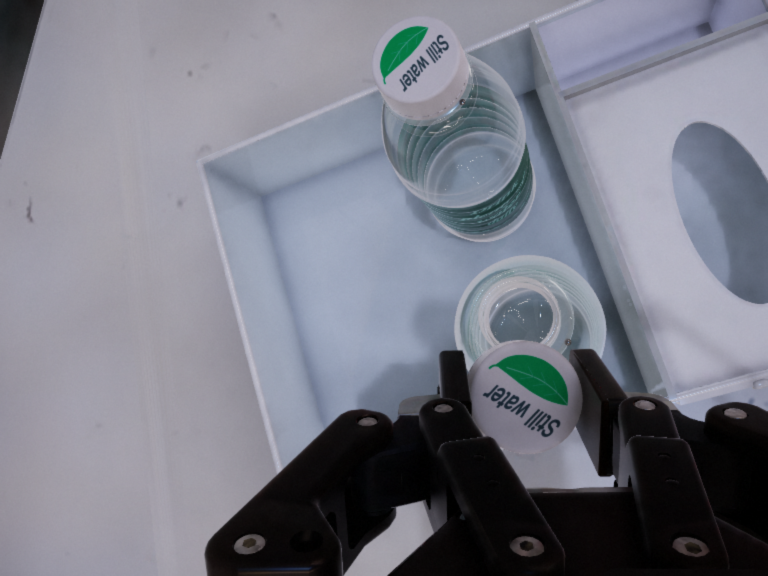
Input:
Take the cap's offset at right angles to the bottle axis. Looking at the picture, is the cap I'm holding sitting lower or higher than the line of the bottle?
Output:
lower
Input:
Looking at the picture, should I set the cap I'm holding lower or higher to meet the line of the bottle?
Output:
higher
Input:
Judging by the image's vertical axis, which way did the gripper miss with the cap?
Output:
Down
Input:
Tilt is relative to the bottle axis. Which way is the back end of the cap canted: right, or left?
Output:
It's canted right.
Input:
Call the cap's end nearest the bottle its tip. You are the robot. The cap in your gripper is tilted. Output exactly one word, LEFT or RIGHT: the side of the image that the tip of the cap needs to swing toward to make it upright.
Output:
RIGHT
